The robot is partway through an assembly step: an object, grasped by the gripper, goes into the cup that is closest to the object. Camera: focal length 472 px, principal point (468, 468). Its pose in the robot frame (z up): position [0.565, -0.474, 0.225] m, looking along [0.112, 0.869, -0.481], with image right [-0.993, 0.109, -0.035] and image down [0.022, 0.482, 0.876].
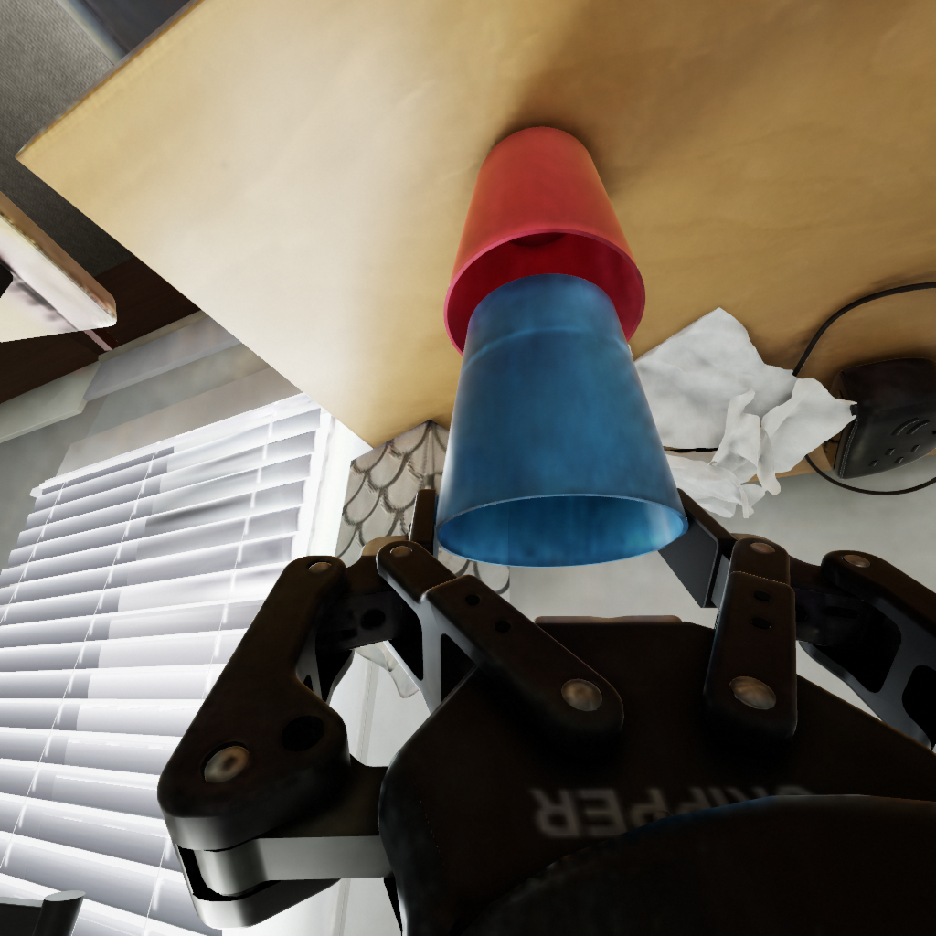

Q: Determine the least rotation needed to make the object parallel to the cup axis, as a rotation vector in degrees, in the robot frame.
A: [4, 1, 0]
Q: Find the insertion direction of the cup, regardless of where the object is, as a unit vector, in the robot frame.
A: [0.00, 0.00, -1.00]
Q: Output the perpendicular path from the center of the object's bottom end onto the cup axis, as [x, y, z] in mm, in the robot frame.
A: [-0.6, -1.0, 0.0]
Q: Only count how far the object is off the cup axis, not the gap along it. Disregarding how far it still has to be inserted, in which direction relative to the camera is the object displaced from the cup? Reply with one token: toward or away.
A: away
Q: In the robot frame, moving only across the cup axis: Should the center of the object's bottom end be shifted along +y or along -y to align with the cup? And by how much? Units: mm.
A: -y, 1.0 mm
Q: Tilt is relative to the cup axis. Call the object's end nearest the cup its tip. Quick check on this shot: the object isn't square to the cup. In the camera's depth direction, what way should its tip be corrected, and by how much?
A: Away from the camera, 4°
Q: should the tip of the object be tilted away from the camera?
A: yes
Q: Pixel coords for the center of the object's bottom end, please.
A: (540, 330)
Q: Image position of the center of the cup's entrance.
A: (541, 319)
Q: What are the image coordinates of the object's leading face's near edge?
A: (537, 272)
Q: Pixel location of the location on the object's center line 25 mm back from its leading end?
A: (544, 383)
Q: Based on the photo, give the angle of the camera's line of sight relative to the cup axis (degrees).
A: 44 degrees
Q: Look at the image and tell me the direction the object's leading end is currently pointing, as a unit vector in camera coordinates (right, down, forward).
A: [0.01, -0.91, 0.42]
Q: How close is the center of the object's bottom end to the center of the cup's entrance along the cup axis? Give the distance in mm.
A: 4.8 mm
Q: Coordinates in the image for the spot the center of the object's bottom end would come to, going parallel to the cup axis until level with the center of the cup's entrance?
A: (540, 321)
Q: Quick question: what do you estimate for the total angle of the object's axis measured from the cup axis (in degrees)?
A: 4 degrees
